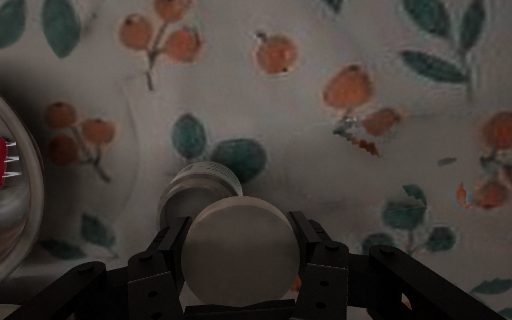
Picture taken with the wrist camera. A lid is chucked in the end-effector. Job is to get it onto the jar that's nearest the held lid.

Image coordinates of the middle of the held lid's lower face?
[241, 248]

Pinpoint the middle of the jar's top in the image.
[197, 223]

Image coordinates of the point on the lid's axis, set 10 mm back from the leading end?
[241, 259]

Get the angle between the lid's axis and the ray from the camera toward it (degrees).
28°

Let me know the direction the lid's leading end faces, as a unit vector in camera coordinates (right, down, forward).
[-0.05, -0.20, 0.98]

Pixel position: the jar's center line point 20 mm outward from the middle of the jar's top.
[191, 240]

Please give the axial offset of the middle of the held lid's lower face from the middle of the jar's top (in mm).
19.5 mm

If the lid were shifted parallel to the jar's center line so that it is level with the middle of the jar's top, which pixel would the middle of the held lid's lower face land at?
[240, 230]

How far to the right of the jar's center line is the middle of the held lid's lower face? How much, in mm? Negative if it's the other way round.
23.0

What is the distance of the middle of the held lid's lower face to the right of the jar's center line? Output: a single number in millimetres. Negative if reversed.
23.0
